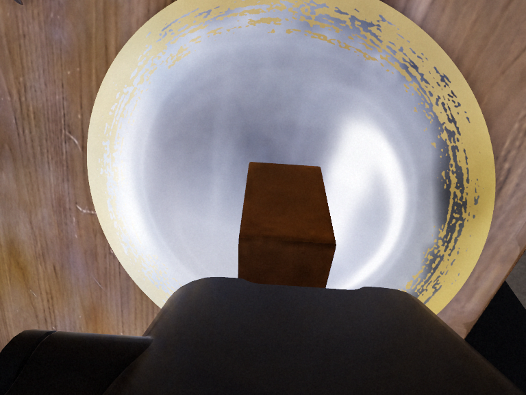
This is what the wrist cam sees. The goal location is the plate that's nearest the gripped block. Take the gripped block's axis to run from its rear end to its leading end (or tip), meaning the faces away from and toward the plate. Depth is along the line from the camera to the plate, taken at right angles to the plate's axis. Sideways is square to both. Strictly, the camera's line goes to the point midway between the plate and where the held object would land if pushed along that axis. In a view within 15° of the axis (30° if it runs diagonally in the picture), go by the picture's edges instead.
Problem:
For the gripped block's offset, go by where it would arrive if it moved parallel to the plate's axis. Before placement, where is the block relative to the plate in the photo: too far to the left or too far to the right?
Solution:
It's too far to the right.
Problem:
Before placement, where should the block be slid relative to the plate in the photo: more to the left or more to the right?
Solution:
It should be slid more to the left.
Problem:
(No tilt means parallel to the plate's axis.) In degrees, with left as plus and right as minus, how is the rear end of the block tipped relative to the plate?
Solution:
-15°
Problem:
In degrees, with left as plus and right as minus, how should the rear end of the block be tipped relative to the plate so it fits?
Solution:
+15°
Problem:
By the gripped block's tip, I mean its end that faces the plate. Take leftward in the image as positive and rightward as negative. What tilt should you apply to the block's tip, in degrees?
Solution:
-15°
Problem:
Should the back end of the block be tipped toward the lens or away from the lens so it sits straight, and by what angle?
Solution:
Toward the lens, 8°
